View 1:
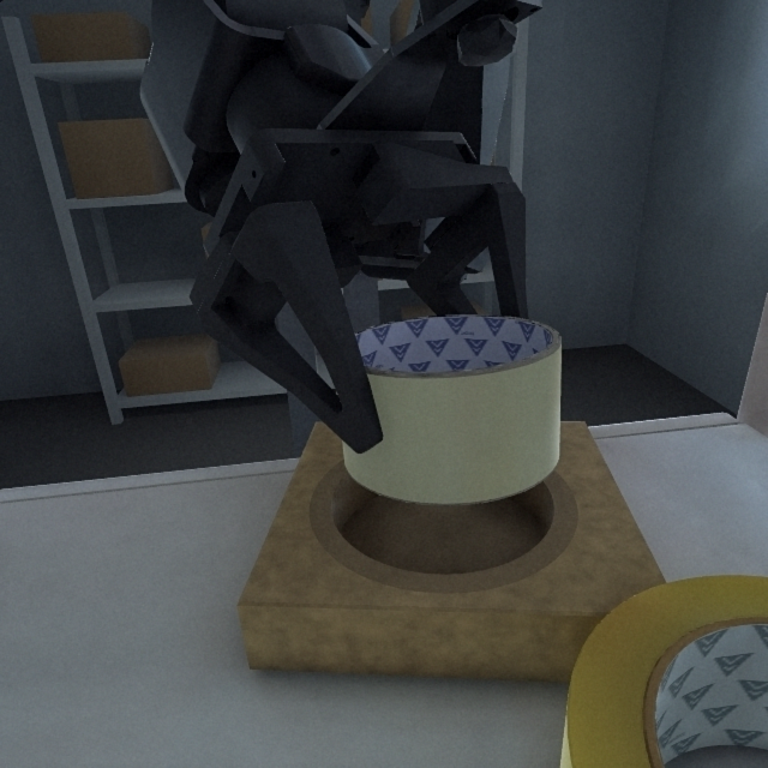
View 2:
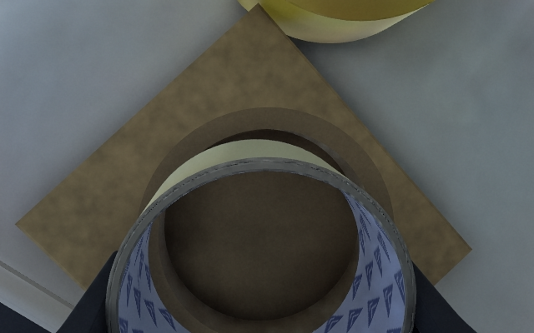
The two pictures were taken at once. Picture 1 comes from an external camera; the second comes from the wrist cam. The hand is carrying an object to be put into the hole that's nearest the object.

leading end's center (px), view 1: (449, 450)
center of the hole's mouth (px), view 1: (440, 497)
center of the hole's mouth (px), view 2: (269, 237)
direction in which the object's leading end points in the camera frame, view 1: [0.08, 0.94, 0.32]
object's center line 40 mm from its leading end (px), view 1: (444, 353)
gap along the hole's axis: 17.5 mm
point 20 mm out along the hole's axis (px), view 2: (275, 251)
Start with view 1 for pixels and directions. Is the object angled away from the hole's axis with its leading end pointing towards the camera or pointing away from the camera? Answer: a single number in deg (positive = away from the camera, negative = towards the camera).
-4
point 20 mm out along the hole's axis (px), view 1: (439, 453)
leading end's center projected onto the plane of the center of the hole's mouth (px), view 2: (251, 241)
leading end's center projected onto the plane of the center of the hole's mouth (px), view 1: (449, 488)
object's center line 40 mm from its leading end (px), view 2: (263, 303)
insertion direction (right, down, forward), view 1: [0.05, 0.92, 0.40]
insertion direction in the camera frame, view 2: [-0.11, -0.08, 0.99]
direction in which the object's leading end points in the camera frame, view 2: [-0.08, -0.16, 0.98]
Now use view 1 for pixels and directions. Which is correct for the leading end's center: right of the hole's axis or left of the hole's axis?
right
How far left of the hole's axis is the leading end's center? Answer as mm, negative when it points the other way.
-3.7
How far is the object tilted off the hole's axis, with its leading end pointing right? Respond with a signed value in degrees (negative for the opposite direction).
2
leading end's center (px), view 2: (255, 253)
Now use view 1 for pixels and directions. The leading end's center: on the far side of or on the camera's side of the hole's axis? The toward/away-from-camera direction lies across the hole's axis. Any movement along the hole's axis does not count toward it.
far side
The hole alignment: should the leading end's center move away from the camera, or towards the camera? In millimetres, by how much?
towards, 6.0 mm
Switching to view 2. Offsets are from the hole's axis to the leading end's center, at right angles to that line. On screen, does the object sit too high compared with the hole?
No
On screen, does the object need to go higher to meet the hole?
Yes
